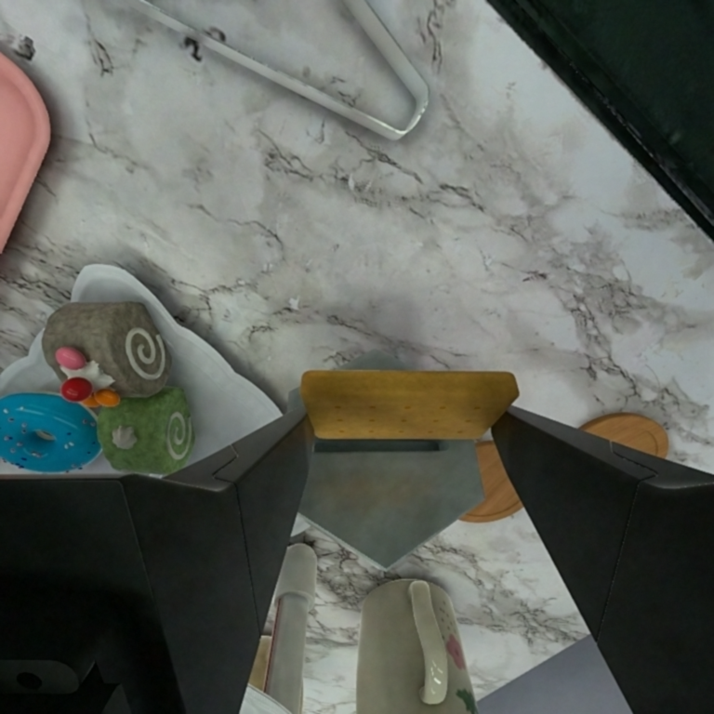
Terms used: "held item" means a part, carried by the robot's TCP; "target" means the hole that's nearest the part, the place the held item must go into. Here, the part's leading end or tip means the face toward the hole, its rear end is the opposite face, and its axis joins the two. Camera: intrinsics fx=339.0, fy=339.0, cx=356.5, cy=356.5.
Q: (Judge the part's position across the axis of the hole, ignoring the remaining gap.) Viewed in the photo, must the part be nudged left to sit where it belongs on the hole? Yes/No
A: Yes
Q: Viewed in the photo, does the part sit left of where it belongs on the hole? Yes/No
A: No
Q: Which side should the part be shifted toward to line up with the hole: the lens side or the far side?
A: the far side
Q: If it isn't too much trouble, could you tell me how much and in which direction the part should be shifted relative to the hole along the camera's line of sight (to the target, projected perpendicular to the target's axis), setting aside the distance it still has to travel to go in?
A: 2.5 mm away from the camera
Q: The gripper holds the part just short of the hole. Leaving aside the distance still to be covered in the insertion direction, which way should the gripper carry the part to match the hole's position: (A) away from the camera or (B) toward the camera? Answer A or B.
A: A
